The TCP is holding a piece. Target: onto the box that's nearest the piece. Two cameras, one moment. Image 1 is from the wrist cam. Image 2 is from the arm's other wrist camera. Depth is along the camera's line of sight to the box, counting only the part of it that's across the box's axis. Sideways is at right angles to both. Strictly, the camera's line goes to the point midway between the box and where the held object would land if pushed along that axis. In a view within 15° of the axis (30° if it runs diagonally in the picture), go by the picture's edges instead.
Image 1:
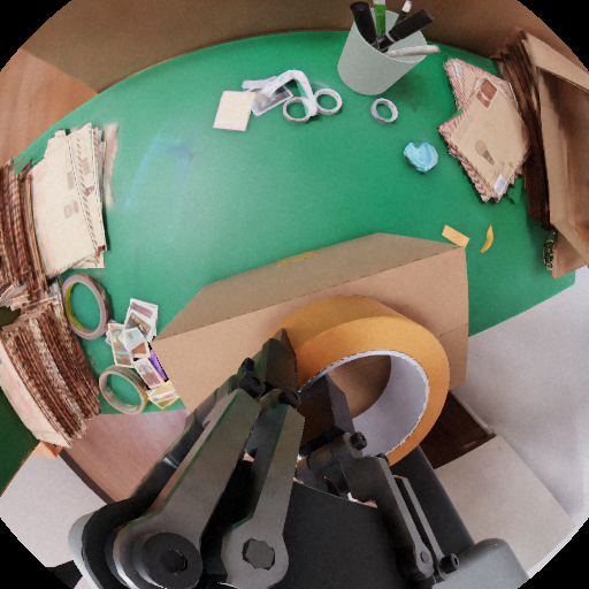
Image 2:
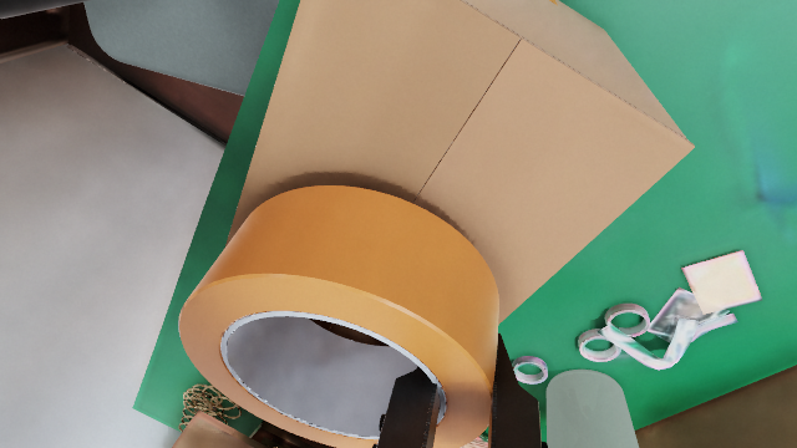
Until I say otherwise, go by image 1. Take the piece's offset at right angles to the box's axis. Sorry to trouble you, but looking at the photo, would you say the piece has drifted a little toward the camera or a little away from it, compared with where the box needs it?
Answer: toward

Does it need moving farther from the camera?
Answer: Yes.

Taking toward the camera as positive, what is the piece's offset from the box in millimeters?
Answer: 2.3 mm

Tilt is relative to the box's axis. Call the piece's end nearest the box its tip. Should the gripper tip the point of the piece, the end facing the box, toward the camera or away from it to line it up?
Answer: Toward the camera

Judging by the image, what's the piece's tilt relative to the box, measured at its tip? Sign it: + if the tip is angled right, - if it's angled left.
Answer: -5°

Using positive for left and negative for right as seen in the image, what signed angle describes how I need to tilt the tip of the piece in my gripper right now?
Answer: -5°

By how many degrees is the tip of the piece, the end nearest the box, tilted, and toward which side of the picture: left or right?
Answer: 5° to the left
